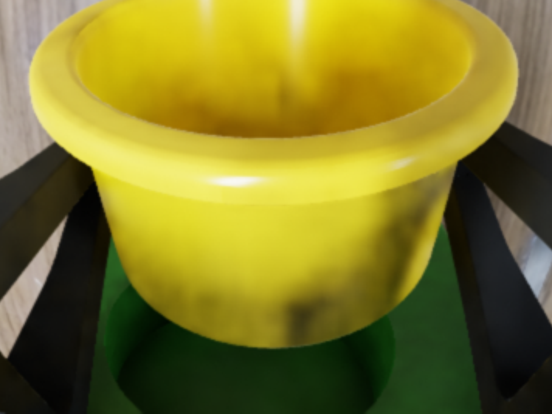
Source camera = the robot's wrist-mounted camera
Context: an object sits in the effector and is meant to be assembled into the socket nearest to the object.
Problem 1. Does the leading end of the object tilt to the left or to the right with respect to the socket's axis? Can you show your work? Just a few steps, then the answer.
Leading end at (275, 230)
30 mm back along its center line: (274, 113)
If it were straight, that would be at (286, 108)
The difference has a component of 11.9 px to the left
At about 5.2 px/mm, that's 11.9 / 5.2 = 2.3 mm
Its back end leans asin(2.3 / 30) = 4° that way, so its leading end points to the right
Final answer: right
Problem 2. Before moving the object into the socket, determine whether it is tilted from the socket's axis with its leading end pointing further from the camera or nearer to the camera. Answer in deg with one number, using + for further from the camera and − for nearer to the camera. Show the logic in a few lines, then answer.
Leading end at (275, 230)
30 mm back along its center line: (274, 113)
If it were straight, that would be at (286, 108)
The difference has a component of 5.3 px nearer to the camera
At about 2.19 px/mm, that's 5.3 / 2.19 = 2.4 mm
Its back end leans asin(2.4 / 30) = 5° that way, so its leading end points further from the camera
Final answer: 5
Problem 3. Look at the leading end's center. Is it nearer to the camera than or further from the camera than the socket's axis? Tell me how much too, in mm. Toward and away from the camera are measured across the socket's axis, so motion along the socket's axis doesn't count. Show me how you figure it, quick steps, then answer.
Leading end at (275, 230), socket at (251, 332)
Gap along the axis ≈ 35.4 mm
Pushed straight in, it lands at (263, 334)
Its miss has a component of 1.1 px nearer to the camera
Scale that way ≈ 2.78 px/mm
Offset = 1.1 / 2.78 = 0.4 mm
Final answer: nearer, 0.4 mm
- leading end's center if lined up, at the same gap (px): (260, 227)
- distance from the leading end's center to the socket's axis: 3.2 mm
